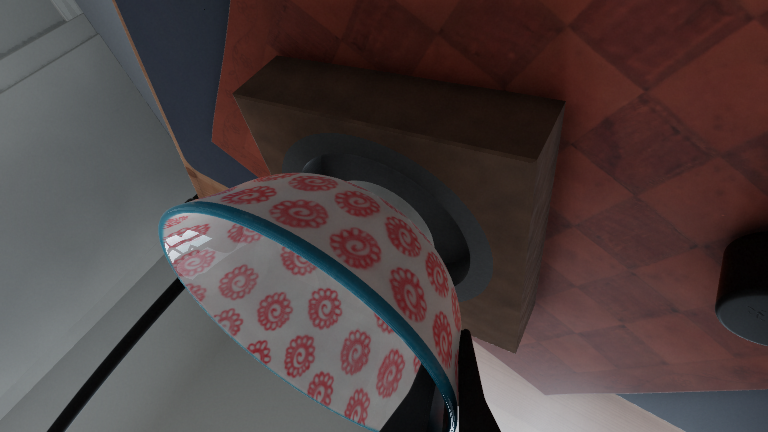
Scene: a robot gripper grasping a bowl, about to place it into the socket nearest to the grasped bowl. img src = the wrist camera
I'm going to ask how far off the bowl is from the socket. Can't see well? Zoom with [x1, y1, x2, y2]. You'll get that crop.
[170, 0, 560, 390]
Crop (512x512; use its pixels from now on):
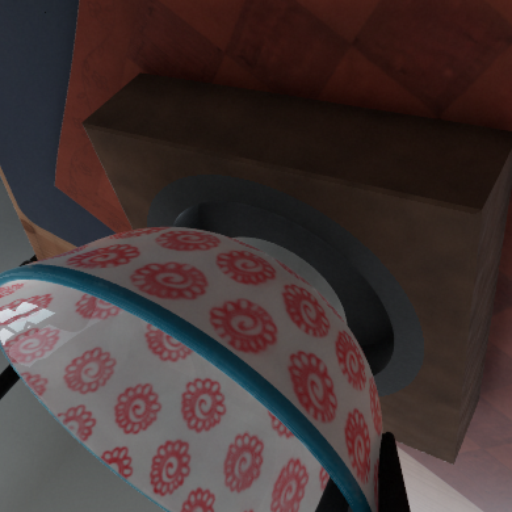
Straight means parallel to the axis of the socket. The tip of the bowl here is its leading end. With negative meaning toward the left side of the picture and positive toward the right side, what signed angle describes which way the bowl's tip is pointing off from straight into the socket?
+2°
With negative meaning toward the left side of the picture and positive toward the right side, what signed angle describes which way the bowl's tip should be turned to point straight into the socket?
-2°
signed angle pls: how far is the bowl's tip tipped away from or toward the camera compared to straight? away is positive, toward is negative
+3°
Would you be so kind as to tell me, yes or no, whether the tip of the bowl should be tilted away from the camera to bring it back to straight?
No
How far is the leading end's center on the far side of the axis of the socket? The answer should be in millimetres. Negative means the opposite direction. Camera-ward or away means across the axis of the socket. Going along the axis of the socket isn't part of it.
-9.1
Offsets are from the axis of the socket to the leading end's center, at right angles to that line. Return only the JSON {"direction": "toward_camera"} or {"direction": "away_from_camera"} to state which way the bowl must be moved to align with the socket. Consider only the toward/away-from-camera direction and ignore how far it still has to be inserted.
{"direction": "away_from_camera"}
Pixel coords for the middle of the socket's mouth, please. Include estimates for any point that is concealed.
(275, 300)
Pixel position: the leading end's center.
(276, 298)
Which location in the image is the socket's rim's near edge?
(318, 237)
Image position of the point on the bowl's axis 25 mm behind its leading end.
(233, 354)
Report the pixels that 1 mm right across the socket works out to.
3.0
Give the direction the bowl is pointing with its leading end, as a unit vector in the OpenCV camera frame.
[0.50, -0.65, 0.57]
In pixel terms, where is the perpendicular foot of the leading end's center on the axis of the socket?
(269, 309)
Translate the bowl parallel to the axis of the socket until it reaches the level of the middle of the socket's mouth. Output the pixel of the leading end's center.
(283, 288)
